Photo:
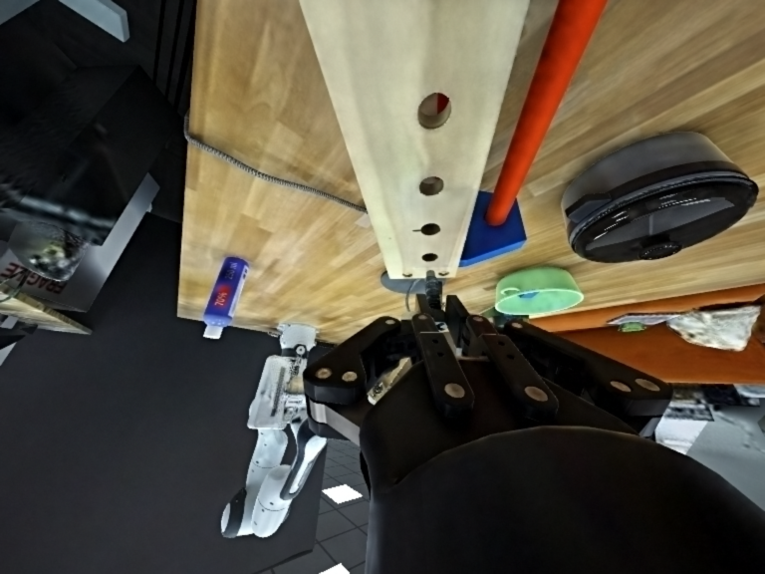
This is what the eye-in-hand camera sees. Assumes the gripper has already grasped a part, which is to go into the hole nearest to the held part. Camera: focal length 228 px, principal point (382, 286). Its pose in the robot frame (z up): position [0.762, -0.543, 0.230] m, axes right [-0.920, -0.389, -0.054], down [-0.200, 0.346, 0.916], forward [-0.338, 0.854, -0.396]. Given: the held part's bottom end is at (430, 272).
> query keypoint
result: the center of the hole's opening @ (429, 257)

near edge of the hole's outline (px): (429, 253)
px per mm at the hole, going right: 1.1
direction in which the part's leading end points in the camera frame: [0.05, -0.81, 0.58]
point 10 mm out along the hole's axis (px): (430, 267)
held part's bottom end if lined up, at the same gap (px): (430, 274)
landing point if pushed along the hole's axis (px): (429, 255)
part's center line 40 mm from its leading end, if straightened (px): (431, 317)
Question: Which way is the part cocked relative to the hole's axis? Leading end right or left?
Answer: left
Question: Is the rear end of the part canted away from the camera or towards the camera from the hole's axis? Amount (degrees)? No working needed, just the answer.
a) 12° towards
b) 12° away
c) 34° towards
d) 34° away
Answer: a
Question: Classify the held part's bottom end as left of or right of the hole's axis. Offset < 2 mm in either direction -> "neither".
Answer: neither
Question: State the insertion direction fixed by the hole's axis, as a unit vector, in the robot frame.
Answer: [0.00, 0.00, -1.00]
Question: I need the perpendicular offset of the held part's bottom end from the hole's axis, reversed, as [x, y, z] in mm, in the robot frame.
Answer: [-1.8, 2.9, 0.0]
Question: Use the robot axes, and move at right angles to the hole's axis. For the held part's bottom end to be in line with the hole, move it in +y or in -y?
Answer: +y
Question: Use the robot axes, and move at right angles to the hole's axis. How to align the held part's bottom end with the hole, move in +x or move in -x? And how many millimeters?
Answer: -x, 2 mm
